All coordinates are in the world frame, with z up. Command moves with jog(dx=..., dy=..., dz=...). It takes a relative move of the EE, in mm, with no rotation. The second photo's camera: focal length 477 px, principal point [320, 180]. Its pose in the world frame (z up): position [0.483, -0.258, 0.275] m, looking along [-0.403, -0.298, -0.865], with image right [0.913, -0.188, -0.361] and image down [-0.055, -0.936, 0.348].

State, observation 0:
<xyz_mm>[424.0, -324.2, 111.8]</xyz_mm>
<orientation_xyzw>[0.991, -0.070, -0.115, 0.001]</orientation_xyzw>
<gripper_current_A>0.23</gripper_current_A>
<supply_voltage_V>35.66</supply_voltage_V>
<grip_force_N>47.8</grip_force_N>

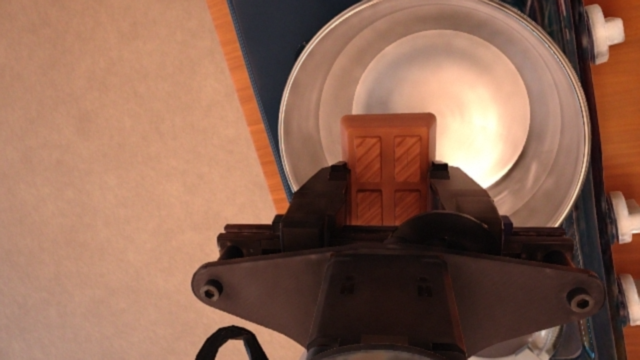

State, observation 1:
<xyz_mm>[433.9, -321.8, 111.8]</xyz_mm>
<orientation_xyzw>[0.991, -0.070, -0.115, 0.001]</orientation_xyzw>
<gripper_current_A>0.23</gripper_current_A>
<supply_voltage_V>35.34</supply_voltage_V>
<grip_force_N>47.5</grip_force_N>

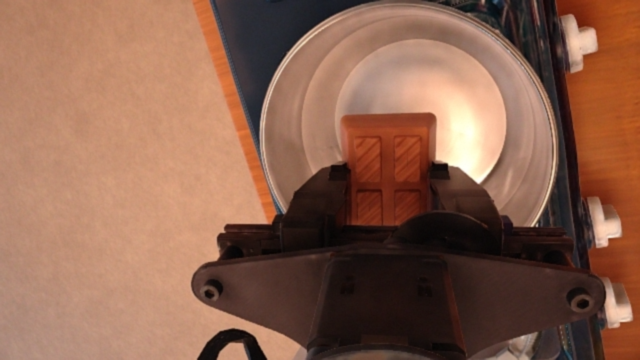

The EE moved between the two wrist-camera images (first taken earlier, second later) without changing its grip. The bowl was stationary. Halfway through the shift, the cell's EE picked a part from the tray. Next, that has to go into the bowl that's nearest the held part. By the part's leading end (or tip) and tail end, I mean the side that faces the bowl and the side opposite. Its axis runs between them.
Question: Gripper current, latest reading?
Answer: 0.23 A
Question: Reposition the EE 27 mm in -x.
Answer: jog(dx=-27.0, dy=0.0, dz=0.0)
